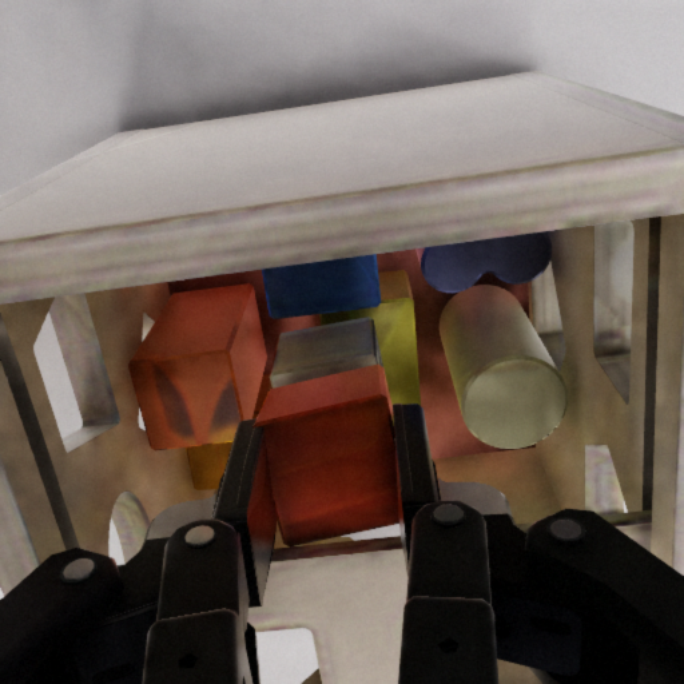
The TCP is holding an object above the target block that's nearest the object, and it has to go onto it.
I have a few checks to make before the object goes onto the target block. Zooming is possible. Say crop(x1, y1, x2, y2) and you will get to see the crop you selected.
crop(230, 270, 480, 520)
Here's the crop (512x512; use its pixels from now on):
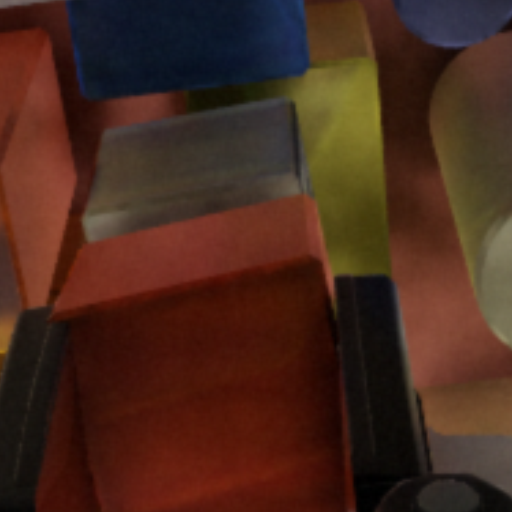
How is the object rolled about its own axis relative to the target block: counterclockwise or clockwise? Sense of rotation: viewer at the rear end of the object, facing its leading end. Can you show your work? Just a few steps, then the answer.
Across its leading end, its midline runs from (105, 356) to (339, 303)
Matched to the target block, that would run from (104, 351) to (340, 308)
So it's rolled about 2° counterclockwise
Final answer: Counterclockwise
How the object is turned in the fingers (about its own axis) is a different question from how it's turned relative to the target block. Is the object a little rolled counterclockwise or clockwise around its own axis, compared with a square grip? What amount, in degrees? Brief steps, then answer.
Across its leading end, its midline runs from (105, 356) to (339, 303)
Square in the fingers, that would run from (101, 338) to (342, 321)
So it's rolled about 9° counterclockwise
Final answer: Counterclockwise, 9 degrees
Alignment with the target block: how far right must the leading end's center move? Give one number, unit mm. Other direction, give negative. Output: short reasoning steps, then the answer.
Leading end at (221, 330), target block at (202, 254)
Gap along the axis ≈ 19.7 mm
Pushed straight on, it lands at (224, 254)
Its miss has a component of 22.0 px right
Scale that way ≈ 7.53 px/mm
Offset = 22.0 / 7.53 = 2.9 mm
Final answer: -2.9
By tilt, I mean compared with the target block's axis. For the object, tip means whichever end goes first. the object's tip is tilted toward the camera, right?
no
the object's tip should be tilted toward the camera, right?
yes
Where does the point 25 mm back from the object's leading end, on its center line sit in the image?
(214, 405)
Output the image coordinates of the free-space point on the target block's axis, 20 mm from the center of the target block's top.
(197, 330)
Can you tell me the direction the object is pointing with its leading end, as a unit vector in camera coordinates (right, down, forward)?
[0.03, -0.20, 0.98]
